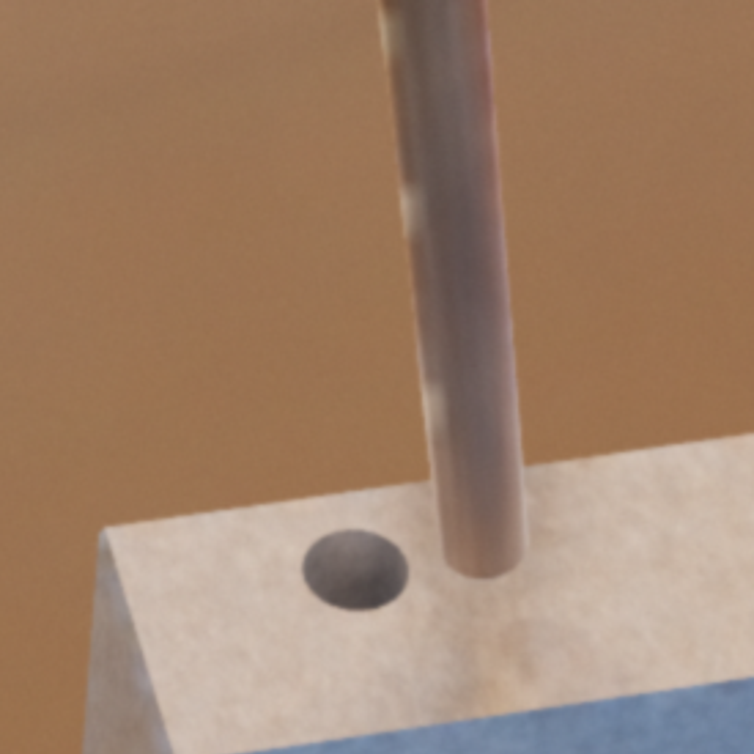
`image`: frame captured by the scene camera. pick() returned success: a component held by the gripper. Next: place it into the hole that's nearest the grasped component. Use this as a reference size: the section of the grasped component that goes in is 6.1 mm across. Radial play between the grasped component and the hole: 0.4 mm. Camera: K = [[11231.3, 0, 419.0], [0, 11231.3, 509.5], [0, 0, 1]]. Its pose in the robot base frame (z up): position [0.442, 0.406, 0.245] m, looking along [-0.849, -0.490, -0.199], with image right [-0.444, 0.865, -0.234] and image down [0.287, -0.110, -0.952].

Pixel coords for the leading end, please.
(484, 553)
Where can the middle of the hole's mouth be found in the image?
(355, 570)
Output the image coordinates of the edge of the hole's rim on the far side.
(360, 529)
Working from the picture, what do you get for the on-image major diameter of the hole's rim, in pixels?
107 px
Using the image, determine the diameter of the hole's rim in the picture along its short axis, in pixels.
81 px
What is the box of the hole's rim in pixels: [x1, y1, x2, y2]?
[302, 529, 408, 611]
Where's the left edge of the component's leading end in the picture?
(440, 552)
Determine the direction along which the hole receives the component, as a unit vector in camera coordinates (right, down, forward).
[-0.07, 0.65, 0.75]
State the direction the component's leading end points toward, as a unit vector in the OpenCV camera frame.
[0.06, 0.57, 0.82]
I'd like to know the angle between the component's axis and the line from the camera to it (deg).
34.6°
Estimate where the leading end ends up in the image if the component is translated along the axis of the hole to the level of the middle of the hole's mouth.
(479, 598)
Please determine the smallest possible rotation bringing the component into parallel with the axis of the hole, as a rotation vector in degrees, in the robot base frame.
[-3, -7, 6]
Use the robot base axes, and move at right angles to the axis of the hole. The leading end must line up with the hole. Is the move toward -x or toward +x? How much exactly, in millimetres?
+x, 2 mm
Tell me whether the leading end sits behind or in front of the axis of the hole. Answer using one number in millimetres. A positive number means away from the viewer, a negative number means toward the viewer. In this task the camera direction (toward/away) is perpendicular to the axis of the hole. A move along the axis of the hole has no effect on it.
-1
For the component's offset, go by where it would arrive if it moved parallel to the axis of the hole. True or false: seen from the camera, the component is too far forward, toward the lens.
True
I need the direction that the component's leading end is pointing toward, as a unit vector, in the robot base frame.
[-0.56, -0.41, -0.72]
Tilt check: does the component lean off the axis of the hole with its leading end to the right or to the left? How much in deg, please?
Right, 6.9°
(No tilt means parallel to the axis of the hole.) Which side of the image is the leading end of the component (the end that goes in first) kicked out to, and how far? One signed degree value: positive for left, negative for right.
-6.9°
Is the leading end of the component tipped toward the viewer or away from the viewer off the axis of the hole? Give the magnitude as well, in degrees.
Away, 6.7°
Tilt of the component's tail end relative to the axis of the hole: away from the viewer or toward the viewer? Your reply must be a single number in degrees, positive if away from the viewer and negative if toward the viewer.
-6.7
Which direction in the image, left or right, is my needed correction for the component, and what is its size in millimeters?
Left, 8 mm
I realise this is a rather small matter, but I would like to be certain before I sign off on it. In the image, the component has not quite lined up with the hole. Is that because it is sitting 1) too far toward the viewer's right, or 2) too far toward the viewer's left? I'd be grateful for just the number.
1
